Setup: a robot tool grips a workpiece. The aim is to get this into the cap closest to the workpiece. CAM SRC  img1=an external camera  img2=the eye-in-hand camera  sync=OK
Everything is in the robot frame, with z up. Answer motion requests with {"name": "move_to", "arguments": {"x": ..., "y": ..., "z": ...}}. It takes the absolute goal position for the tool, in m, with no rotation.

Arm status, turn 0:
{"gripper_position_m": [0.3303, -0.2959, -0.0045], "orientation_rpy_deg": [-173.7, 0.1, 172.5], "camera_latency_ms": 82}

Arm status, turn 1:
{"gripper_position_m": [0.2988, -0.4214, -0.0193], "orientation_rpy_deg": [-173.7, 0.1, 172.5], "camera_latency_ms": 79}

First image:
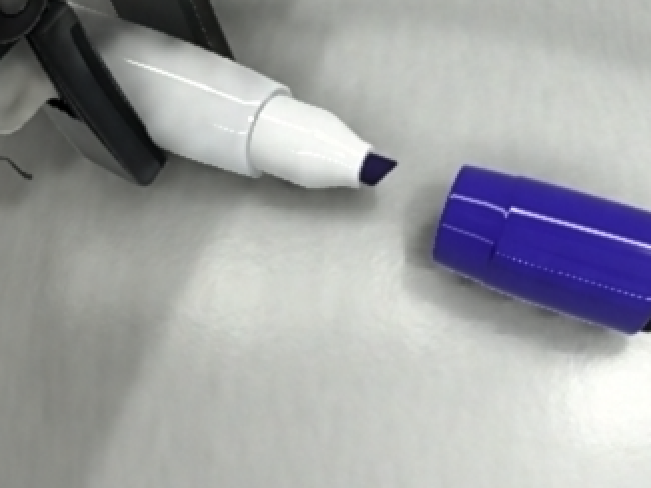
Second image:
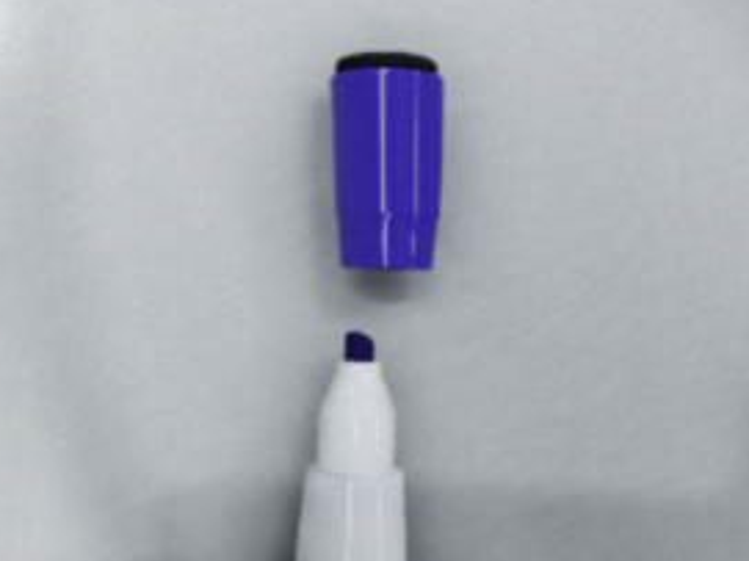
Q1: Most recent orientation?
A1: [-173.7, 0.1, 172.5]

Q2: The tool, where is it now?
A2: [0.2988, -0.4214, -0.0193]

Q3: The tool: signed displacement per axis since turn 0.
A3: [-0.0315, -0.1255, -0.0148]
